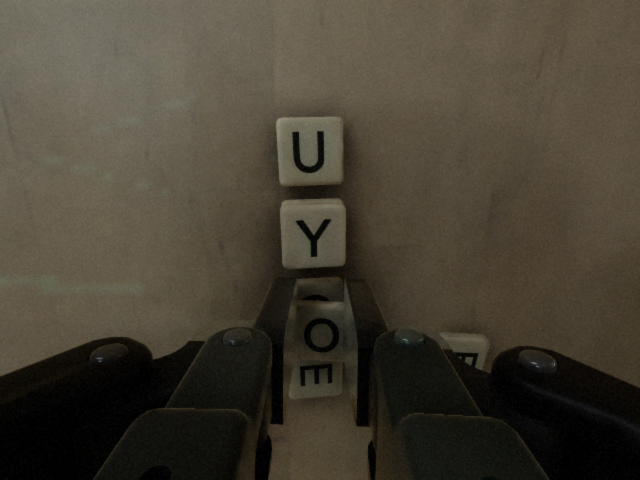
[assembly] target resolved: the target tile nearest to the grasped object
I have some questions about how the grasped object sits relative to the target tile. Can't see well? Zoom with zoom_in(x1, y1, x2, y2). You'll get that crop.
zoom_in(260, 250, 400, 390)
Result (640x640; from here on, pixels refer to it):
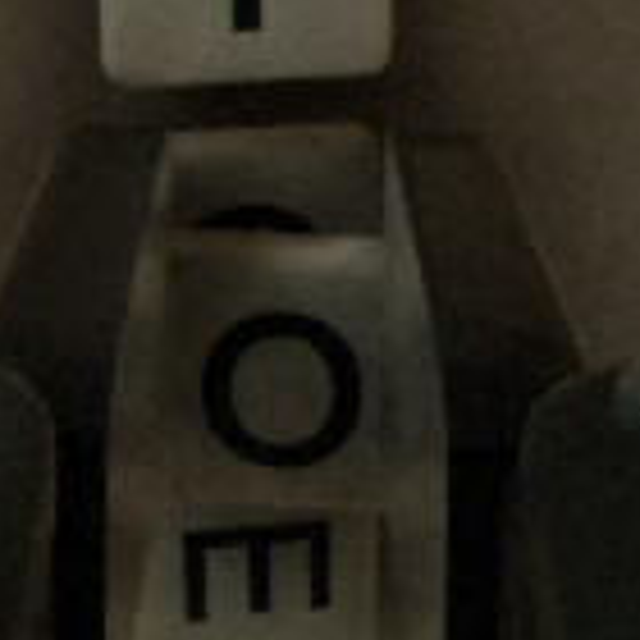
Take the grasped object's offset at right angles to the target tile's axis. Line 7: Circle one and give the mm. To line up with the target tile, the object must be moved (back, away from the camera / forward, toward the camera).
Forward, toward the camera, 5.2 mm
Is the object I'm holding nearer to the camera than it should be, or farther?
It's farther than it should be.
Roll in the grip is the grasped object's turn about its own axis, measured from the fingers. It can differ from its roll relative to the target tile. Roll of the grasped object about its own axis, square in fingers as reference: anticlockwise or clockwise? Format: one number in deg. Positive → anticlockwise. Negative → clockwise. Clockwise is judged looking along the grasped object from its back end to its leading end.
0
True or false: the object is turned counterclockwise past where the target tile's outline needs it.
False
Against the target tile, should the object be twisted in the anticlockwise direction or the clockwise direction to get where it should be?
anticlockwise
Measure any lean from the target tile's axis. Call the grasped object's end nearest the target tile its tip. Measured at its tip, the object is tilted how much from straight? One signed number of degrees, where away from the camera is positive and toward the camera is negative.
+3°
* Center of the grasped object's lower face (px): [280, 355]
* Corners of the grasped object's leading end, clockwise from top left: [147, 223], [423, 237], [408, 483], [144, 467]
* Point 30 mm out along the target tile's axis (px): [312, 542]
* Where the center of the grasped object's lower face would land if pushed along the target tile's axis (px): [275, 335]
